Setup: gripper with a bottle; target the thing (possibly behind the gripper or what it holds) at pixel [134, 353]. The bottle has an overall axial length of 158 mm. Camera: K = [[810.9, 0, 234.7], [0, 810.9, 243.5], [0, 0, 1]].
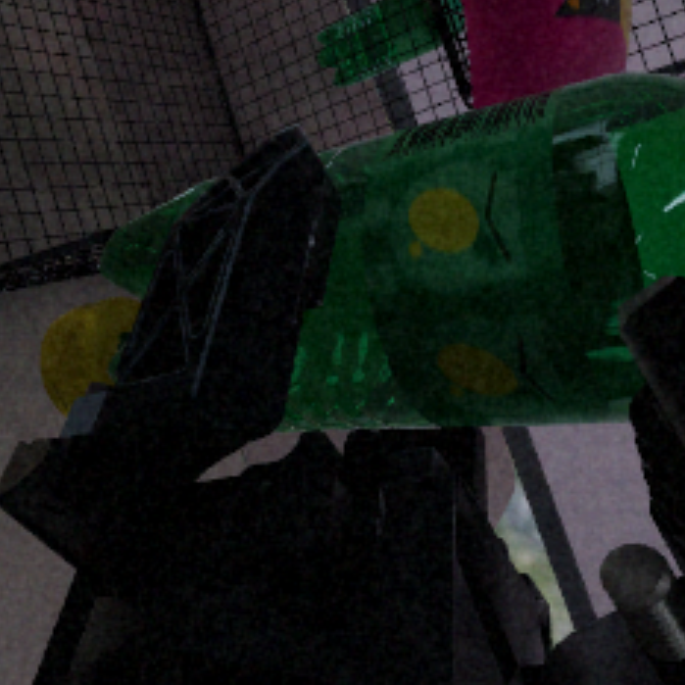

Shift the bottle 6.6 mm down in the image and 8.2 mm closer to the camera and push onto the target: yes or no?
No. Tilt the bottle's back end 7° up in the image, pivoting on its leading end. Then make that move, and slide it straight on.

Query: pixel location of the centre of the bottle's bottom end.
[168, 314]

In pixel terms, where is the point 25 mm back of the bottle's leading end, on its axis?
[251, 302]

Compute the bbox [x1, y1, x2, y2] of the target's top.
[90, 296, 174, 412]

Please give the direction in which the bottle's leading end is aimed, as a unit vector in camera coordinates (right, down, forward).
[-0.80, 0.16, 0.58]

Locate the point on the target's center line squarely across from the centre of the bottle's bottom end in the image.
[155, 347]

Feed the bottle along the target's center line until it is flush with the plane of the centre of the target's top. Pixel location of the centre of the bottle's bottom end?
[148, 320]
